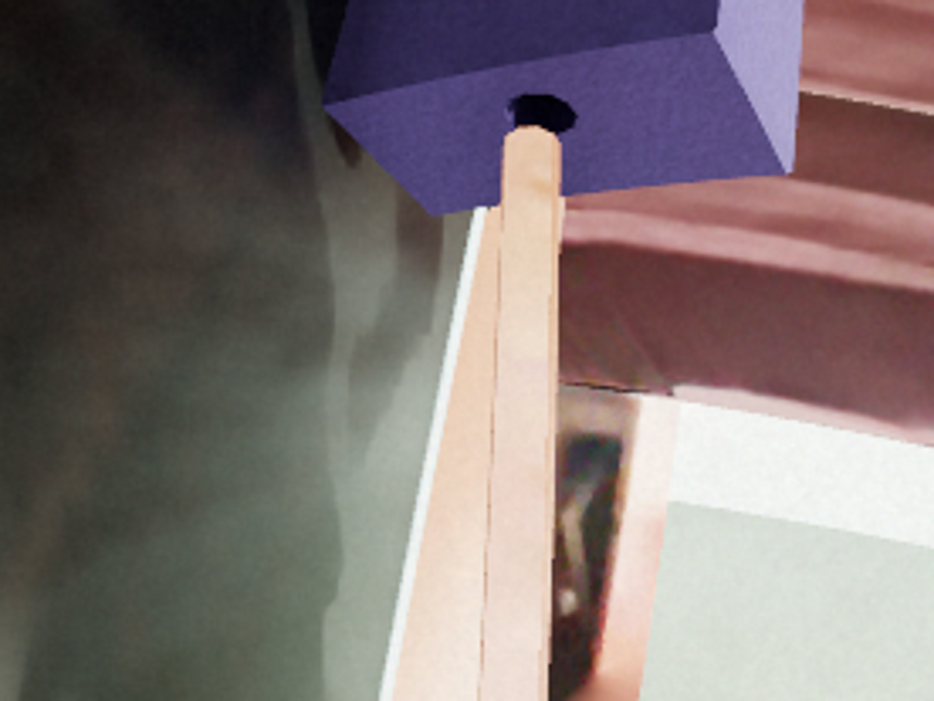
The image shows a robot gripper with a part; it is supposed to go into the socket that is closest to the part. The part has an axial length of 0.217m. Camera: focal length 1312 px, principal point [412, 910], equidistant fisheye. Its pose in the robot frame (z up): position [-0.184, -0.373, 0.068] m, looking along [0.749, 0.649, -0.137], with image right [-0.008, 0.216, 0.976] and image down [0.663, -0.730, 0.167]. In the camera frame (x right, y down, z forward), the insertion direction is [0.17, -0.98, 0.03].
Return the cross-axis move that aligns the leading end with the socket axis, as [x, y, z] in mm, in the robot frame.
[2.8, 2.2, -0.2]

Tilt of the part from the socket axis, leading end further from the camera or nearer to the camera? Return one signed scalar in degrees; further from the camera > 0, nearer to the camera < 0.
9

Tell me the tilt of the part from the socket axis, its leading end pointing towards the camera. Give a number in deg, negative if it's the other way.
-9

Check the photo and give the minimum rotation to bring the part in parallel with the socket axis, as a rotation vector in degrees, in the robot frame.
[7, 6, 8]

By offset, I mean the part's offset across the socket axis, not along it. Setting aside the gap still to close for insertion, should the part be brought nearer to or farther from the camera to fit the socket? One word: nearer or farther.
farther

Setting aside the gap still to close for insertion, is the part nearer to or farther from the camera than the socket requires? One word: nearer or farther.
nearer

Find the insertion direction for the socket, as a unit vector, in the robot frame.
[-0.63, 0.78, 0.00]

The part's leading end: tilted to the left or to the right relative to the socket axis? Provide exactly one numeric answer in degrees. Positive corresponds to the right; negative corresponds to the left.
-8
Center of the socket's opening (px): [540, 114]
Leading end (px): [531, 144]
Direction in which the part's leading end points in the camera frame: [0.04, -0.98, 0.18]
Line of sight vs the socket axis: 53 deg
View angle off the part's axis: 46 deg
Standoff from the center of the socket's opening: 7.0 mm
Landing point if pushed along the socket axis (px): [540, 95]
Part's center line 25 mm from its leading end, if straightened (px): [495, 342]
